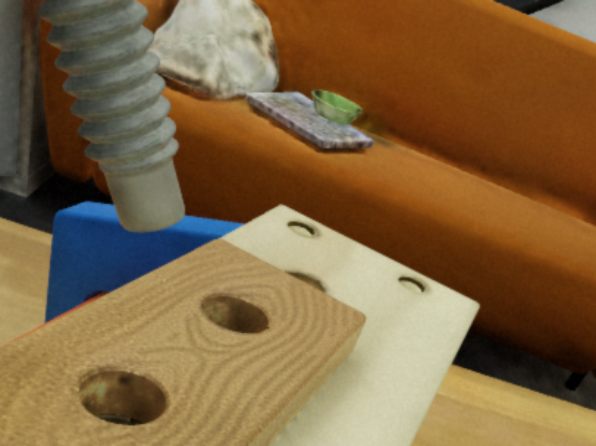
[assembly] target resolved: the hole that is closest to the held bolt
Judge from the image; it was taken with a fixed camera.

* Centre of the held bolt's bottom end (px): [154, 219]
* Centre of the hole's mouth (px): [123, 394]
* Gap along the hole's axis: 30 mm
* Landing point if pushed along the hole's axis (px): [122, 392]

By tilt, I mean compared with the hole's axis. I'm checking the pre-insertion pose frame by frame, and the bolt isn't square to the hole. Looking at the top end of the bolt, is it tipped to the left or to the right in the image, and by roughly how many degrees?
To the left, about 25°

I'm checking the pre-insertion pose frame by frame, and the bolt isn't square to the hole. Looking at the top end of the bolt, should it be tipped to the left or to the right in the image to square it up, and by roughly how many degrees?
To the right, about 25°
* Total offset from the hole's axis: 0 mm
